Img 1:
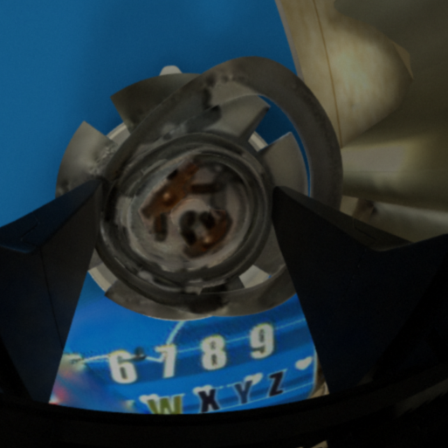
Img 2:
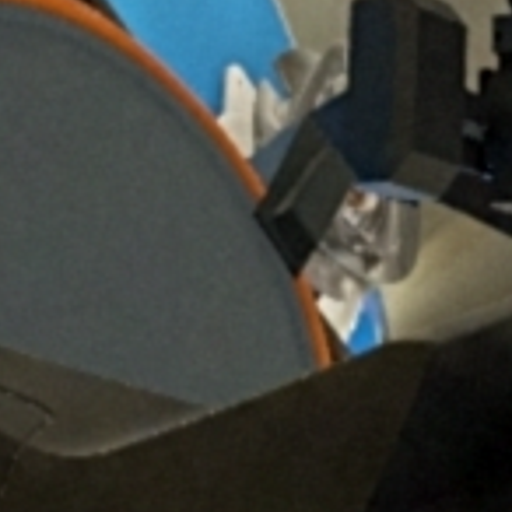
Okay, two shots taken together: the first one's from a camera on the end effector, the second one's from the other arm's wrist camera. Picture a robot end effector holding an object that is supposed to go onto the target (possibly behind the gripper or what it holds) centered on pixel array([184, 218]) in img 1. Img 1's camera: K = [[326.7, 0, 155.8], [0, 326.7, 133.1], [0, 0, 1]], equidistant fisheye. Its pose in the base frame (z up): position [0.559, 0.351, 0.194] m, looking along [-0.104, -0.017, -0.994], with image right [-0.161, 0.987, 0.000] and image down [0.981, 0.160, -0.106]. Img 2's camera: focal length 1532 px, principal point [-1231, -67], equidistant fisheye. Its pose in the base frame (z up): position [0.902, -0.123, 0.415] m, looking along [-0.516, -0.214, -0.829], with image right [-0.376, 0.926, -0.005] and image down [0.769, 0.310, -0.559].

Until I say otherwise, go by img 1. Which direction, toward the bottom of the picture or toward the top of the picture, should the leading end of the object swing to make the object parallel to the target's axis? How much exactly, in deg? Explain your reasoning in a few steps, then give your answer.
Leading end at [185, 206]
10 mm back along its center line: [188, 213]
If it were straight, that would be at [188, 209]
The difference has a component of 3.6 px toward the bottom of the picture
At about 2.81 px/mm, that's 3.6 / 2.81 = 1.3 mm
Its tail end leans asin(1.3 / 10) = 7° that way, so its leading end points toward the top of the picture
Final answer: 7° down

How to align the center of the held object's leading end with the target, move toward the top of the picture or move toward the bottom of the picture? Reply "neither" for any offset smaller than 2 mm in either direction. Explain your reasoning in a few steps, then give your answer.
Leading end at [185, 206], target at [184, 218]
Gap along the axis ≈ 27.8 mm
Pushed straight on, it lands at [180, 199]
Its miss has a component of 19.0 px toward the top of the picture
Scale that way ≈ 2.11 px/mm
Offset = 19.0 / 2.11 = 9.0 mm
Final answer: Down

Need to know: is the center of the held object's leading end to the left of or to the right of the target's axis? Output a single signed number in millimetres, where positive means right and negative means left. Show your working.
Leading end at [185, 206], target at [184, 218]
Gap along the axis ≈ 27.8 mm
Pushed straight on, it lands at [180, 199]
Its miss has a component of 4.3 px left
Scale that way ≈ 2.14 px/mm
Offset = 4.3 / 2.14 = 2.0 mm
Final answer: -2.0
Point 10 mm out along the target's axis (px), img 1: [186, 221]
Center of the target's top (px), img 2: [287, 228]
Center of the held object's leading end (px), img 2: [326, 173]
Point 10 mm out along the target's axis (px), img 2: [304, 216]
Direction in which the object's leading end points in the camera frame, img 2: [0.03, 0.45, 0.89]
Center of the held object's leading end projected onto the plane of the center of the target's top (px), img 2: [279, 206]

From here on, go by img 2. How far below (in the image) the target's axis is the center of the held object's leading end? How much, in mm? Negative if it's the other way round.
-9.0

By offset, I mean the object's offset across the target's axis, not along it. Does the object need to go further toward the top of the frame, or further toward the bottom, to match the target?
Further toward the bottom

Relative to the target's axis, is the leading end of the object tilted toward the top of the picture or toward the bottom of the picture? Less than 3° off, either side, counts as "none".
Up
